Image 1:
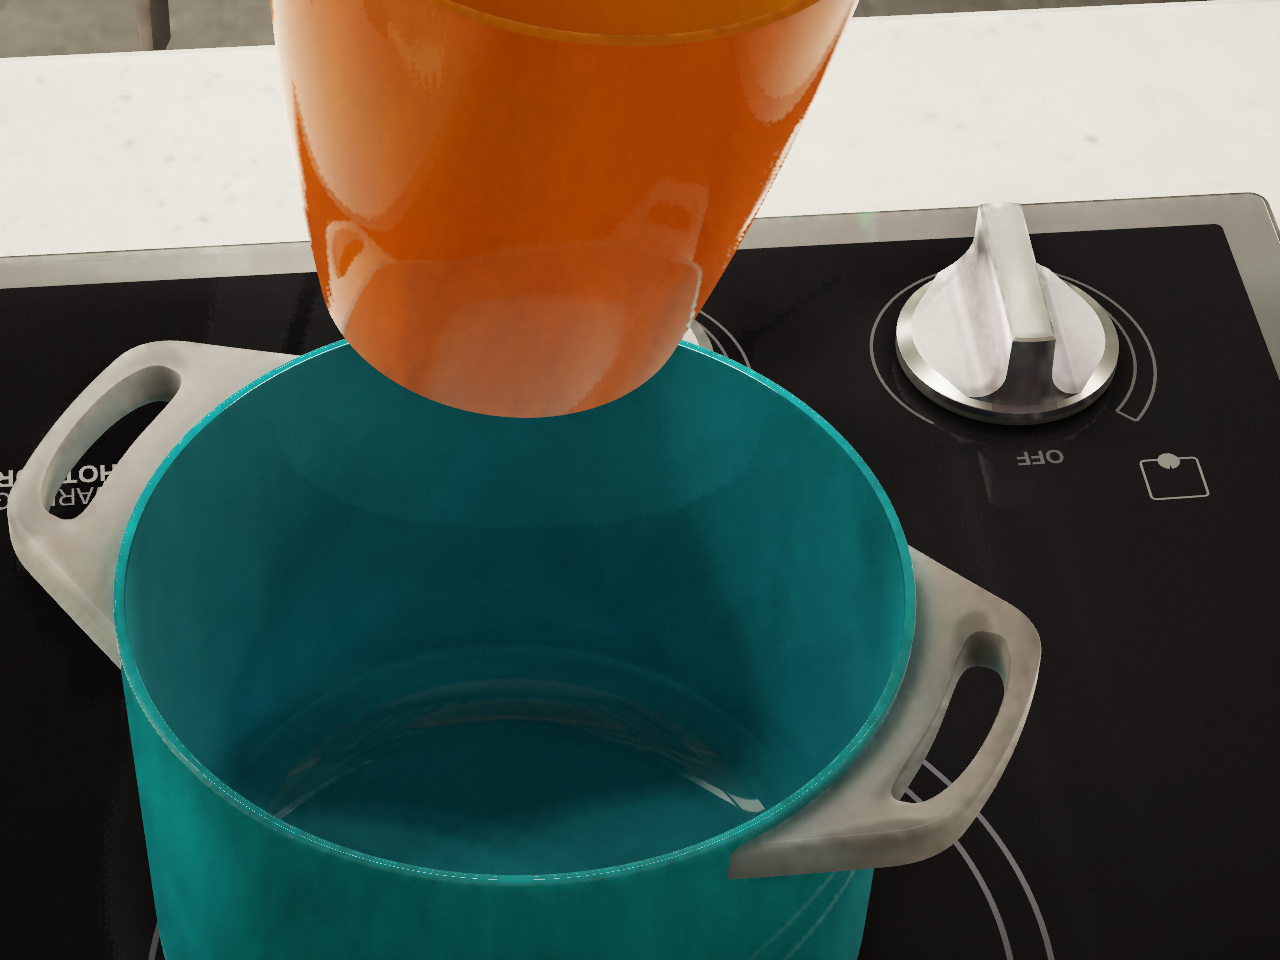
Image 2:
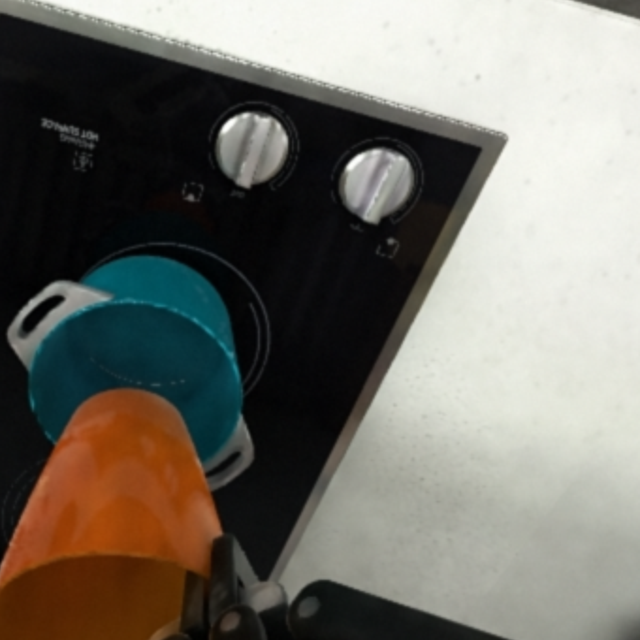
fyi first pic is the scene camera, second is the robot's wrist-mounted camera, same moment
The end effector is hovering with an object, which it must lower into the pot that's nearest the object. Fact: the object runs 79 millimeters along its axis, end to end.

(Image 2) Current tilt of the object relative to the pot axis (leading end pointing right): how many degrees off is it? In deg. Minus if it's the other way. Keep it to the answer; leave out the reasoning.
-5
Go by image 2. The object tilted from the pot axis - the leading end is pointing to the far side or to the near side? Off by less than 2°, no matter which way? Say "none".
Near side
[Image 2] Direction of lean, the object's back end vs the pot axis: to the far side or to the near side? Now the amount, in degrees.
6° to the far side
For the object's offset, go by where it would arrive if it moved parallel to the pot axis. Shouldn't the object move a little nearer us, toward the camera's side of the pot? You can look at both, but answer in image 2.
No
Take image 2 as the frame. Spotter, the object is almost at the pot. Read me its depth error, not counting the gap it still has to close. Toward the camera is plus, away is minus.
+13.8 mm
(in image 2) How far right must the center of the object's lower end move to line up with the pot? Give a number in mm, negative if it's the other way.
-0.5
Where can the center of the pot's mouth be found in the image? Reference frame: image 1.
(515, 575)
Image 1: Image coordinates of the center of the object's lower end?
(504, 286)
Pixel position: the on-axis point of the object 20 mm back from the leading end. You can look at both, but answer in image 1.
(522, 180)
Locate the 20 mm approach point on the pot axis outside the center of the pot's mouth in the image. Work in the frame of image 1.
(516, 472)
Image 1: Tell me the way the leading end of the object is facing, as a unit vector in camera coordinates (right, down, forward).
[-0.14, 0.66, 0.74]
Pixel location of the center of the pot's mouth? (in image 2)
(133, 397)
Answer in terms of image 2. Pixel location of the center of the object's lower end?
(128, 430)
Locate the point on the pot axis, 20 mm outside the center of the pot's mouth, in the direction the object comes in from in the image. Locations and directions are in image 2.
(128, 422)
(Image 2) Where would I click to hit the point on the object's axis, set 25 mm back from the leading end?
(124, 479)
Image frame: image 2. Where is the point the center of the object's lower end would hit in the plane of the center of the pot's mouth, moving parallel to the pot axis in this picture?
(138, 375)
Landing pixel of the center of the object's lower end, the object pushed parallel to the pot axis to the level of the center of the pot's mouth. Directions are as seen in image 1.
(502, 507)
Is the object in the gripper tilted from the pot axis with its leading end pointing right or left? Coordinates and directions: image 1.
Left
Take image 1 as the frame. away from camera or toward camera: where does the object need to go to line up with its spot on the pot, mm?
toward camera, 13.7 mm
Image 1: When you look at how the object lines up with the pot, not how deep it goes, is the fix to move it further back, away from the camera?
No
